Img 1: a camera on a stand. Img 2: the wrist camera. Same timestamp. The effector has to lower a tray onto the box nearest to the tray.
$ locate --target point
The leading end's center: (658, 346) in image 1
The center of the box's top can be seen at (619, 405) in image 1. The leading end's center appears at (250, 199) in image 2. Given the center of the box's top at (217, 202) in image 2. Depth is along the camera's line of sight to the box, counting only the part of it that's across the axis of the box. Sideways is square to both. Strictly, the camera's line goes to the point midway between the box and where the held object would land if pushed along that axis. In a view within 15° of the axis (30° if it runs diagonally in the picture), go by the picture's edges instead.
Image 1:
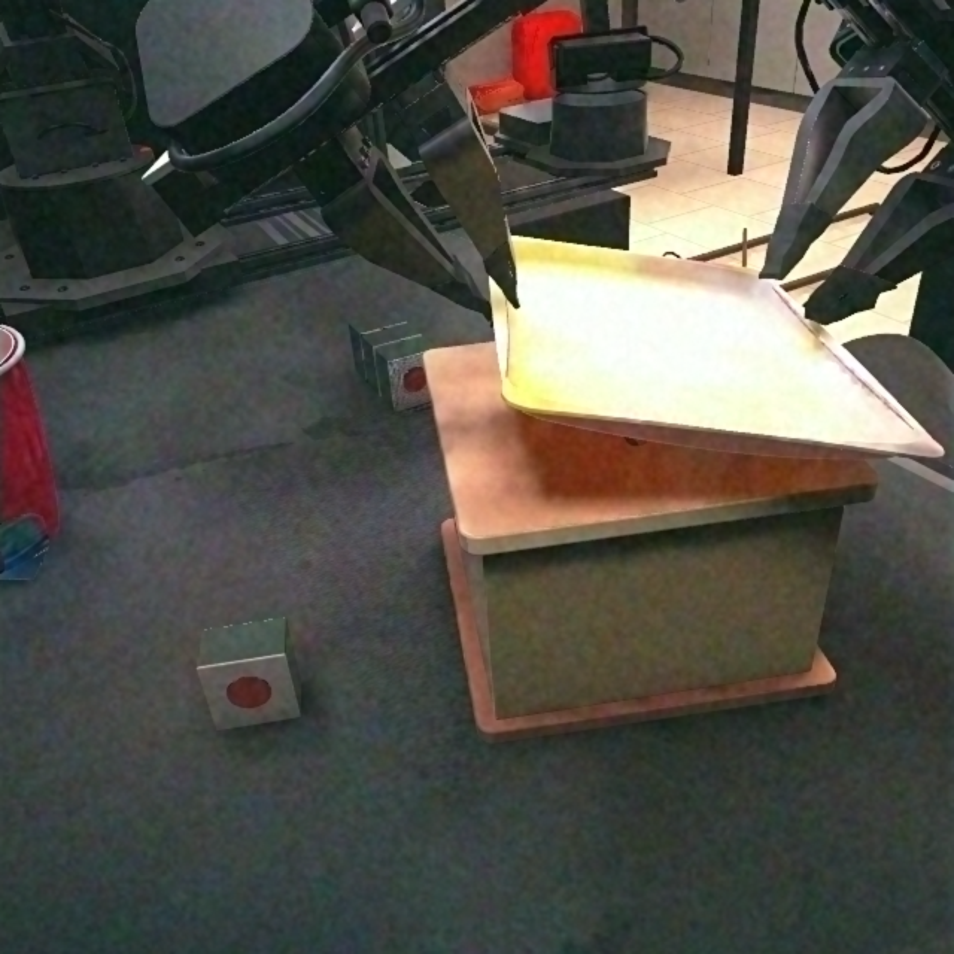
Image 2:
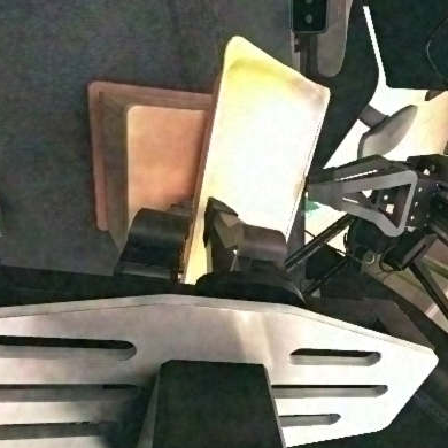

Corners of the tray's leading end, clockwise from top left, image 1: (490, 260), (749, 295), (916, 478), (510, 429)
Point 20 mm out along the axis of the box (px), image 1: (620, 361)
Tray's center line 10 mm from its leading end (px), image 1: (664, 323)
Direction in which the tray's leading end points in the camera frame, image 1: [-0.14, 0.87, 0.48]
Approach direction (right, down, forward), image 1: [0.06, 0.83, 0.55]
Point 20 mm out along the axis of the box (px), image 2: (231, 212)
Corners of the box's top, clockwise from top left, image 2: (126, 103), (297, 118), (263, 251), (128, 295)
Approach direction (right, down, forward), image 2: [-0.60, -0.45, 0.66]
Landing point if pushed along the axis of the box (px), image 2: (236, 190)
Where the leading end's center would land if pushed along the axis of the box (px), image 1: (656, 389)
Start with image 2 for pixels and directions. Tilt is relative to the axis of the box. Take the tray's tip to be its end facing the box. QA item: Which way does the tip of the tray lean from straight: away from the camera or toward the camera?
The tip leans 8.1° toward the camera.
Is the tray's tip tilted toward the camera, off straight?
Yes.
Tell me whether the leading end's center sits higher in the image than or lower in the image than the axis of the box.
Higher
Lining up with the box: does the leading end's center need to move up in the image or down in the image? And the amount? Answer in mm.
Down, 18.1 mm
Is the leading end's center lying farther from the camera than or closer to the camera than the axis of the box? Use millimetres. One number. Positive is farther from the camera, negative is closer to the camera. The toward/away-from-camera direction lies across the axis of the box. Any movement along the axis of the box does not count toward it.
9.8
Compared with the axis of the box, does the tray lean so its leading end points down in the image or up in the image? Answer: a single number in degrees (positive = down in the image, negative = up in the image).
9.7
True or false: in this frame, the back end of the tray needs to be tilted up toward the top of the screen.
False
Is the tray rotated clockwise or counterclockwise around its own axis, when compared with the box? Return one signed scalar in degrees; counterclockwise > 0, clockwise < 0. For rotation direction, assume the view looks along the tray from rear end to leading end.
-7.2
